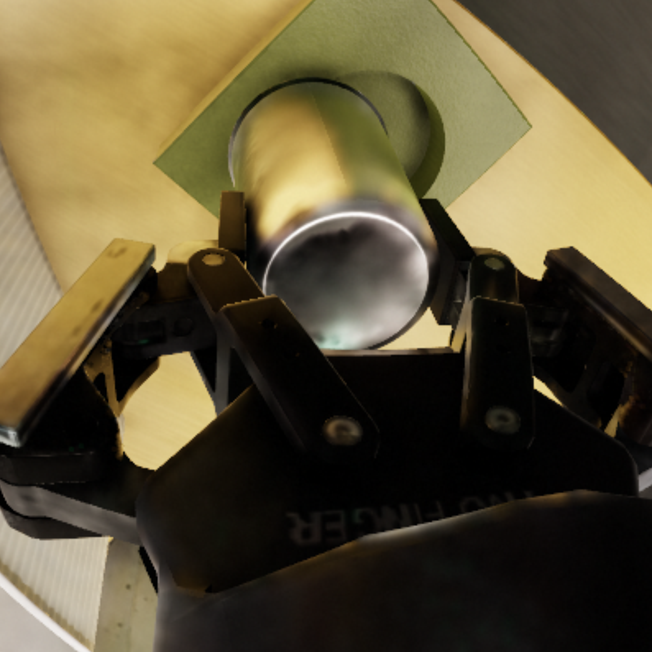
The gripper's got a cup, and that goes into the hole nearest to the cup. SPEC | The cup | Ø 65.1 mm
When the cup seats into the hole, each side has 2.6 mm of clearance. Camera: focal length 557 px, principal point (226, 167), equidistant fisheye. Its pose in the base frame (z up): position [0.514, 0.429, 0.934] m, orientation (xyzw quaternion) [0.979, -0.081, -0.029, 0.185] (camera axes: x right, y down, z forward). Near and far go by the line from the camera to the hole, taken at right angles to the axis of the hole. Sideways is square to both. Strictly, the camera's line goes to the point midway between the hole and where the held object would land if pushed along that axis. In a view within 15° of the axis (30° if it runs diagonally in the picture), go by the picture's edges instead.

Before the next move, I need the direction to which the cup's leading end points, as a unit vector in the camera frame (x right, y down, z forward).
[0.03, -0.38, 0.92]
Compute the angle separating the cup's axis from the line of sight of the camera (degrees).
22.5
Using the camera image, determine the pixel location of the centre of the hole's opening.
(368, 151)
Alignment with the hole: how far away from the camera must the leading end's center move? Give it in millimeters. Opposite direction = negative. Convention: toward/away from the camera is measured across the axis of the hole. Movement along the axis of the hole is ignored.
14.4
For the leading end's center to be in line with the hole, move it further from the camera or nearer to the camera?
further
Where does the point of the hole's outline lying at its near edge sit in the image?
(334, 78)
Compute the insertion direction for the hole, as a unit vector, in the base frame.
[0.00, 0.00, -1.00]
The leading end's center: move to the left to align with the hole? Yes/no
no
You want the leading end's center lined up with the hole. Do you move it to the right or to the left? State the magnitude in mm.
22.8 mm right
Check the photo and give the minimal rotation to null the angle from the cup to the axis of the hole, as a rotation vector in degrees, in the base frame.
[-1, 0, 0]
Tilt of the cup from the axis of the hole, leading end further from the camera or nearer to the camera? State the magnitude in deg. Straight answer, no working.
1.0° nearer
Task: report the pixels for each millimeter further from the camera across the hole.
2.2
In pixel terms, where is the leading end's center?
(309, 156)
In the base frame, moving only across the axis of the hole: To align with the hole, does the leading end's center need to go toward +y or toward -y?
-y
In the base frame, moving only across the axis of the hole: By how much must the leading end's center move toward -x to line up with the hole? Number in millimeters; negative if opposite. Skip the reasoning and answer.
-26.1
